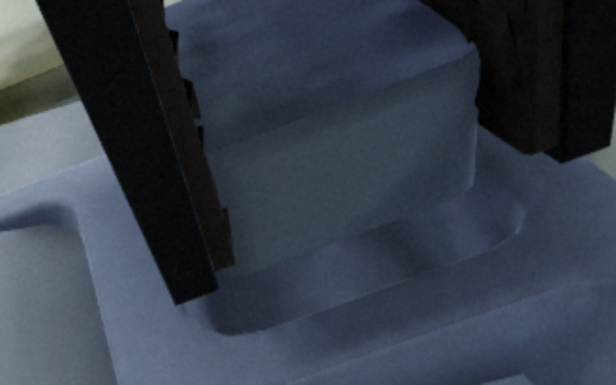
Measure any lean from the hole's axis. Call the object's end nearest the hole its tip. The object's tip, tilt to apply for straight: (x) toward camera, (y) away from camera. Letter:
x
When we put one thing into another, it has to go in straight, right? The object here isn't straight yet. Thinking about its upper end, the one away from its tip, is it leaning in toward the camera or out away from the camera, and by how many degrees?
In toward the camera, 2 degrees.
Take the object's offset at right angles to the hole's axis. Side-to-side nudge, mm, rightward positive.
1.0 mm
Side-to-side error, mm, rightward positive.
-1.0 mm
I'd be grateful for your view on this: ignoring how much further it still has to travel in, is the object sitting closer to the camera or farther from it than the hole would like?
farther
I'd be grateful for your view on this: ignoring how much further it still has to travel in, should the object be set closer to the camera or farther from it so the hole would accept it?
closer
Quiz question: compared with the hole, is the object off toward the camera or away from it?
Away from it
